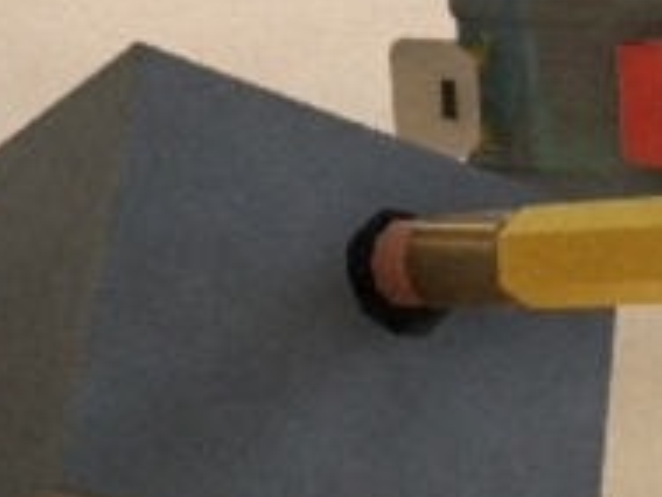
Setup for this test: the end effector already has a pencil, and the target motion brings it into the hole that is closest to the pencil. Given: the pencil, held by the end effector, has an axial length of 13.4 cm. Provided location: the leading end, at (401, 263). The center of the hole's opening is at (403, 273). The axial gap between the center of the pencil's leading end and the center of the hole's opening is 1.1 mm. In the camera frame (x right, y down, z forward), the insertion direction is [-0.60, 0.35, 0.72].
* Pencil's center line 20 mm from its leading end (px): (585, 254)
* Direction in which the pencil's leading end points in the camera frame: [-0.75, 0.11, 0.65]
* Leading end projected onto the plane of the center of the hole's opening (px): (393, 267)
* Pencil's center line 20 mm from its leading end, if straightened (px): (542, 191)
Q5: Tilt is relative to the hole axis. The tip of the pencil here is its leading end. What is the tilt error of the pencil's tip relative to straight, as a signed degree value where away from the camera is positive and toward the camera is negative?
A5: -5°
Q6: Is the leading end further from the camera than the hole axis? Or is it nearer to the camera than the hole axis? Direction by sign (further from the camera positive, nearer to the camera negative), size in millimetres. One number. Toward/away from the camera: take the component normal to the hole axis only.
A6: -0.6
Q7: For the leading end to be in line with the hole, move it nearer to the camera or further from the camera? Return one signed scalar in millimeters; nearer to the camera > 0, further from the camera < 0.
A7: -0.6
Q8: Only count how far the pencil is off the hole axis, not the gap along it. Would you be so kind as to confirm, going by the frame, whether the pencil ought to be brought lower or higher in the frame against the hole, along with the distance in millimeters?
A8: Lower, 0.8 mm
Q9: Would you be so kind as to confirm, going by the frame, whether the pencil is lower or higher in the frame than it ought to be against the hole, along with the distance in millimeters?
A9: Higher, 0.8 mm
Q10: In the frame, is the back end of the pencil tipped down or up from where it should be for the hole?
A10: down
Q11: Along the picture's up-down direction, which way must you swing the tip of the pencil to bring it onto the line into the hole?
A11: Downward
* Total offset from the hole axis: 1.0 mm
